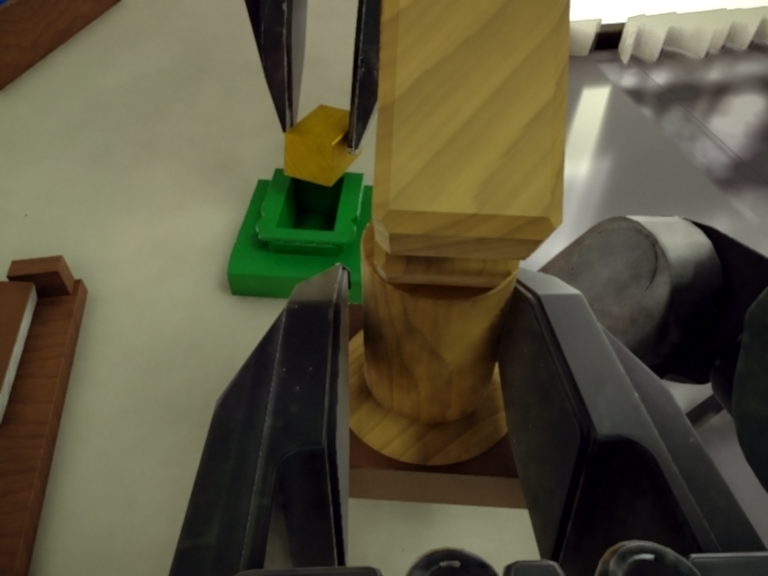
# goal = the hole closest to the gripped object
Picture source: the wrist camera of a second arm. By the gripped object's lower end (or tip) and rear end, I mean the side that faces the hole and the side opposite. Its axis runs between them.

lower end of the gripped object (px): (324, 164)
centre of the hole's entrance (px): (311, 201)
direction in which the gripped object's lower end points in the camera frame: [-0.10, 0.78, 0.62]
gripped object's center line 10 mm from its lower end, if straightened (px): (322, 137)
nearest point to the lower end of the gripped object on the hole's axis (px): (310, 185)
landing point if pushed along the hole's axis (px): (325, 180)
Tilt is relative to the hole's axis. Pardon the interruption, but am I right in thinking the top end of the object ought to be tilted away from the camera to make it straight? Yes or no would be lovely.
No
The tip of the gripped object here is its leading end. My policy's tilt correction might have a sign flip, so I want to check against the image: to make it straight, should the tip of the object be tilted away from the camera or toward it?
The tip should be tilted away from the camera.
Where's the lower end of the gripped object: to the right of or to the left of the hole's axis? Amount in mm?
right, 4.8 mm
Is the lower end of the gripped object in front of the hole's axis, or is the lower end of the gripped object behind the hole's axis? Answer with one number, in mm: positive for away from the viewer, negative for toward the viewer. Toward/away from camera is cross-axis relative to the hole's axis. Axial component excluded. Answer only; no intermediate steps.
10.6
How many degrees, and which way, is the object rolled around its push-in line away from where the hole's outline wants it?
16° clockwise.
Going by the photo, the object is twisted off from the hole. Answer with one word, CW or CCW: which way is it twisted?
CW
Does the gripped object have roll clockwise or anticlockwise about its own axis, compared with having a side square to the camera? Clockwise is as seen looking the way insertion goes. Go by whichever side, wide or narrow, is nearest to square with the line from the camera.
clockwise
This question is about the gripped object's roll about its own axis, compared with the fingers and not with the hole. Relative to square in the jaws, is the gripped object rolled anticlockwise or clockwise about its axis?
clockwise
